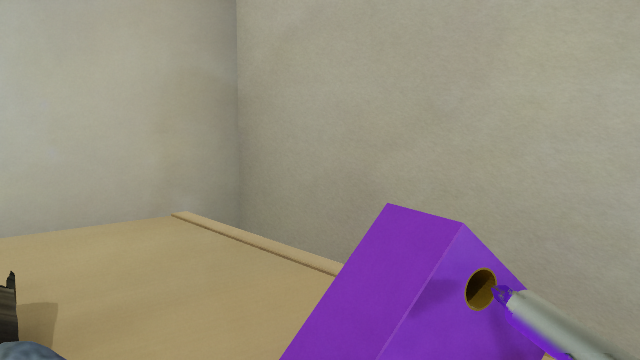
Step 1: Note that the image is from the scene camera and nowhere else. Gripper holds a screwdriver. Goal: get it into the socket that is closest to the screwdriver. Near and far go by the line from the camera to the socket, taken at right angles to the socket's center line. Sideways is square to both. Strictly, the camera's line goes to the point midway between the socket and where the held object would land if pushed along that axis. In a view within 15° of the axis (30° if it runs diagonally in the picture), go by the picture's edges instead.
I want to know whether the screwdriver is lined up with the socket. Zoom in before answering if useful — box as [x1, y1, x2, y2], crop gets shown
[400, 160, 600, 360]
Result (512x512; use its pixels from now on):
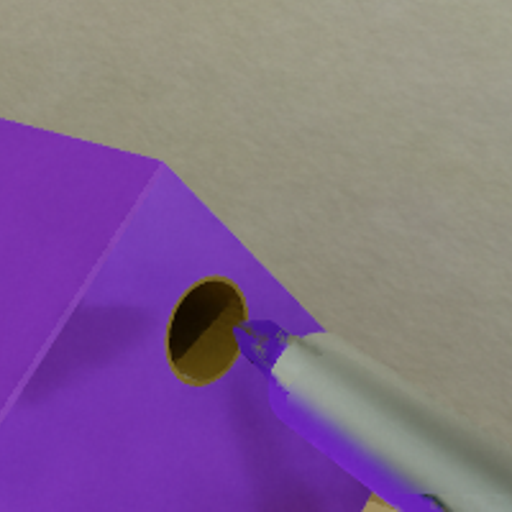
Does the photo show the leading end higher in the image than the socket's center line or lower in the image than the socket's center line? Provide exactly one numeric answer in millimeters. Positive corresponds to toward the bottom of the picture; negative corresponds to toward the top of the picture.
-1.4
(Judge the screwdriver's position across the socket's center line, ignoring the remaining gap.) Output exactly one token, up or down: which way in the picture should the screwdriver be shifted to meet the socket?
down
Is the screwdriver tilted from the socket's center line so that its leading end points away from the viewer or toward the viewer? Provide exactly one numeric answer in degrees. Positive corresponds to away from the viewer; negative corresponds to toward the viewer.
9
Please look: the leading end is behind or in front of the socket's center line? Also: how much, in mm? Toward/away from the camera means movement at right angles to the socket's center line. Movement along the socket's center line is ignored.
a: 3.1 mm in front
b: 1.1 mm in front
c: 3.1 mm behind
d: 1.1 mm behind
a
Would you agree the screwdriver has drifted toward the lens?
Yes
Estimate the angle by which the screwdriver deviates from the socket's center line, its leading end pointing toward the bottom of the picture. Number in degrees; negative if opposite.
-9
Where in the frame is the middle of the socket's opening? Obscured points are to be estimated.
[207, 330]
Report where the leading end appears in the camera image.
[237, 327]
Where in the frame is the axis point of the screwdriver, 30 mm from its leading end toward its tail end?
[464, 483]
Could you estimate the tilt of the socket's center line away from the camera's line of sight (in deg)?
49°
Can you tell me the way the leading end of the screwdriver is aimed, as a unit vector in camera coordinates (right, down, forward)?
[-0.27, -0.21, 0.94]
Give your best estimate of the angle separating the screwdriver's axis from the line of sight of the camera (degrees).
42°
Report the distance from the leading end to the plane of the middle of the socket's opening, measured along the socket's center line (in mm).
6.1 mm
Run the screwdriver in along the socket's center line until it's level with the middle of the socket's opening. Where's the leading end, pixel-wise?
[192, 310]
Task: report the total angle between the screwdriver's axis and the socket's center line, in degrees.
13°
